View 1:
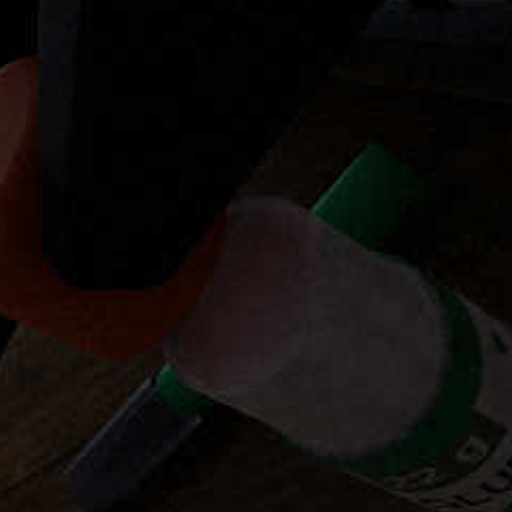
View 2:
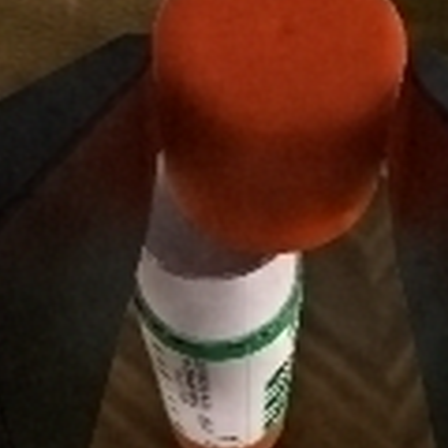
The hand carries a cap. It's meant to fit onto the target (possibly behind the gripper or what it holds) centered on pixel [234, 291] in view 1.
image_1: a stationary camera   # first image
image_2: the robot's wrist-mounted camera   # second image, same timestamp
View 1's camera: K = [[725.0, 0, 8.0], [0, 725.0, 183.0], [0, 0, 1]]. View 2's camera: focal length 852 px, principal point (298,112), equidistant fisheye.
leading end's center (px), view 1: (141,250)
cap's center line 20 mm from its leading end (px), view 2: (278,49)
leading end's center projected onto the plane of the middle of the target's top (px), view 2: (269,193)
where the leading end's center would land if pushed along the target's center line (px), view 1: (191,277)
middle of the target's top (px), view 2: (211,199)
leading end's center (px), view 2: (271,159)
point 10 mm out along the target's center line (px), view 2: (208,156)
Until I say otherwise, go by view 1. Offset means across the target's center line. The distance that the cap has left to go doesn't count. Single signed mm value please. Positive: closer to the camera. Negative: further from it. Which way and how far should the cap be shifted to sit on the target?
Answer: 7
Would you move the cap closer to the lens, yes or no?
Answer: Yes
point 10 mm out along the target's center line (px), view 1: (167,255)
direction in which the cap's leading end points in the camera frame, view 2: [-0.06, 0.60, 0.80]
